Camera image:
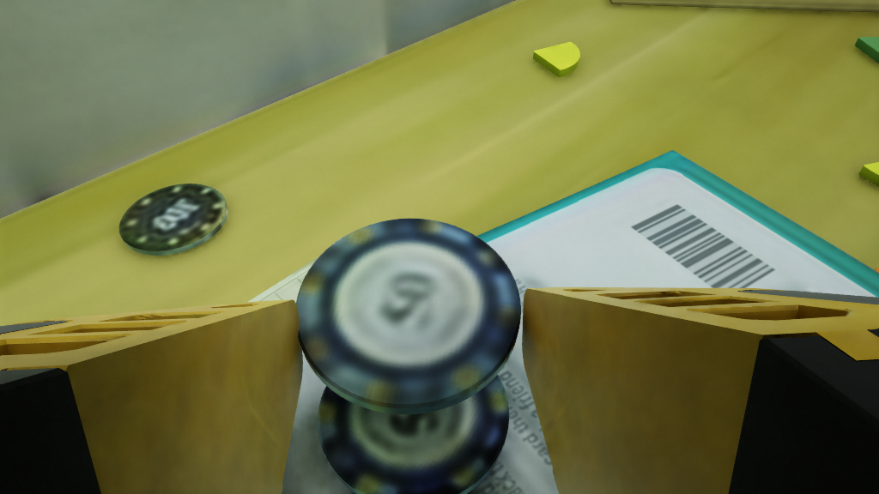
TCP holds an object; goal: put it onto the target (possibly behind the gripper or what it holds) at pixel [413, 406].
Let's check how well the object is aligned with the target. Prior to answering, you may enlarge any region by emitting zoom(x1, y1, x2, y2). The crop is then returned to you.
zoom(210, 94, 610, 494)
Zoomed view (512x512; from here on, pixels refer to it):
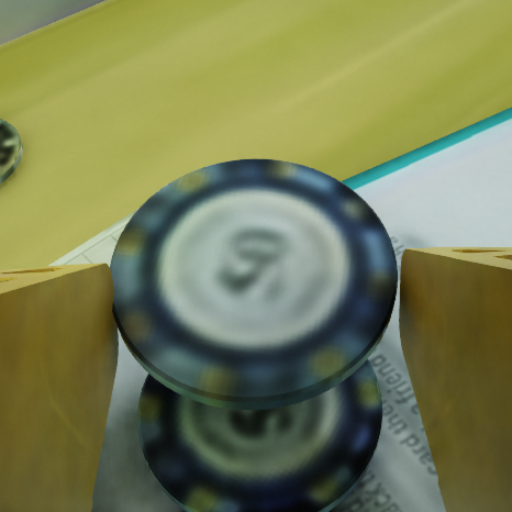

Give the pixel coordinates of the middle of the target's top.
(260, 399)

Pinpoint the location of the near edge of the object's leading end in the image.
(265, 411)

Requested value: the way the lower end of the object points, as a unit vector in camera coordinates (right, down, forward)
[-0.01, 0.63, 0.78]

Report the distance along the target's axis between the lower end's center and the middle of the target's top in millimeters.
26.5 mm

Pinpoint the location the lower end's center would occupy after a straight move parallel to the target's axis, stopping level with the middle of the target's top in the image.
(262, 377)

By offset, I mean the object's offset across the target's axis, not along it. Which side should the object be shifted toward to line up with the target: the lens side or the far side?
the lens side

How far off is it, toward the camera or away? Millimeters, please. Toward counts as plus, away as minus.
-4.1 mm

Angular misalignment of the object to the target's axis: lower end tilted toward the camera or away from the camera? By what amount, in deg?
away, 7 degrees

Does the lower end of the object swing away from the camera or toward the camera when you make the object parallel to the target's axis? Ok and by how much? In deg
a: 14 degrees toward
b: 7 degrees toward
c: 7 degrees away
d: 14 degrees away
b

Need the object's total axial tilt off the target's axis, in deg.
7 degrees
